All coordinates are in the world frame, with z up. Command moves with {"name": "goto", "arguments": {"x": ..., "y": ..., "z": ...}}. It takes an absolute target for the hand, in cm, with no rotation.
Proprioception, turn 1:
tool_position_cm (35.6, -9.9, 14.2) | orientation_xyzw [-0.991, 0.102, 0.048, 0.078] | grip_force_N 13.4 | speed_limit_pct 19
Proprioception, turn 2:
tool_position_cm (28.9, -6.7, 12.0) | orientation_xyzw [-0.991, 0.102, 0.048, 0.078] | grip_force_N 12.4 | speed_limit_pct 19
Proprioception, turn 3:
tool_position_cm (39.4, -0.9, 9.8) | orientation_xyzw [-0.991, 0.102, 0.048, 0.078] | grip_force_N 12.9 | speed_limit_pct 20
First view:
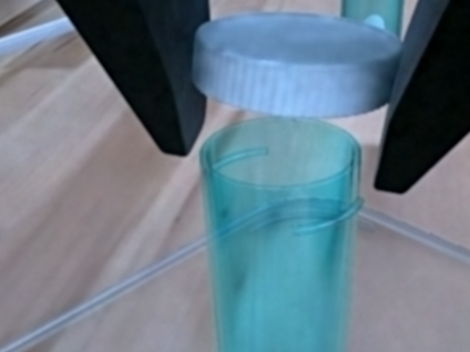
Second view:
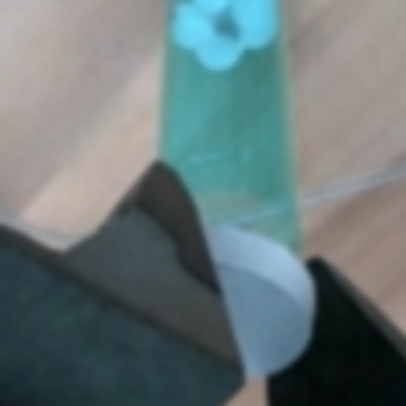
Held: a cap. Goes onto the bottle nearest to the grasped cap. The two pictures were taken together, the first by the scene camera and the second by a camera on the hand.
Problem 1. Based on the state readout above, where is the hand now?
(39.4, -0.9, 9.8)
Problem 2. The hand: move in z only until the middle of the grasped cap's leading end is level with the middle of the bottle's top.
{"name": "goto", "arguments": {"x": 39.4, "y": -0.9, "z": 8.7}}
